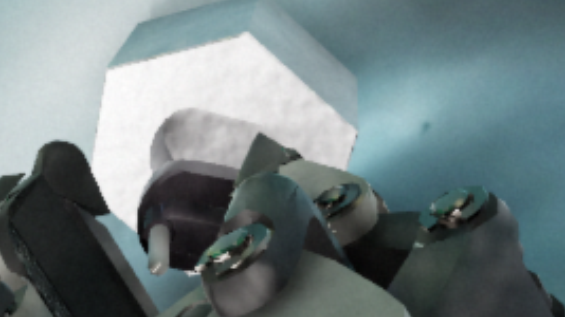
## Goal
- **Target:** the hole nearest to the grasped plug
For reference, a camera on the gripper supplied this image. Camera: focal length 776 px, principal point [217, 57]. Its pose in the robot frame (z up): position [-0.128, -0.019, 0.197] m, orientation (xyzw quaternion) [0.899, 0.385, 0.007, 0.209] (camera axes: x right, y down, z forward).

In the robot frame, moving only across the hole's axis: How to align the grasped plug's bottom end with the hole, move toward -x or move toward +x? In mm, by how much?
0.2 mm -x

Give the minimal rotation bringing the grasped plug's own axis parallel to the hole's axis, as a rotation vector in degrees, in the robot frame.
[13, -3, 0]

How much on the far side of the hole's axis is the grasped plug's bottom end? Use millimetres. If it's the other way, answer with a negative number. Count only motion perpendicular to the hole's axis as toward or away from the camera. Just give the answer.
0.0

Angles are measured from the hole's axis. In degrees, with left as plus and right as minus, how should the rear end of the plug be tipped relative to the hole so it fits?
+9°

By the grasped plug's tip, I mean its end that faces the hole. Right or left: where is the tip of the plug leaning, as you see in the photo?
left

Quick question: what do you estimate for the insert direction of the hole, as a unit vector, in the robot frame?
[0.00, 0.00, -1.00]

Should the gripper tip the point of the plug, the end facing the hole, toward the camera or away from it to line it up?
Toward the camera

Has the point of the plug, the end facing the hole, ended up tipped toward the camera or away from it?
Away from it
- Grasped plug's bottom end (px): [202, 210]
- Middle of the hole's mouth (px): [215, 164]
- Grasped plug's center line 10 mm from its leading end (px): [204, 232]
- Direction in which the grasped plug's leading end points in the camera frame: [-0.05, -0.27, 0.96]

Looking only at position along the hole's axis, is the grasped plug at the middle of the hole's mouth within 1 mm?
No
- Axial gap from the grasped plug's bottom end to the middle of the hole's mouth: 20.0 mm
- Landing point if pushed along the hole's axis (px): [216, 164]
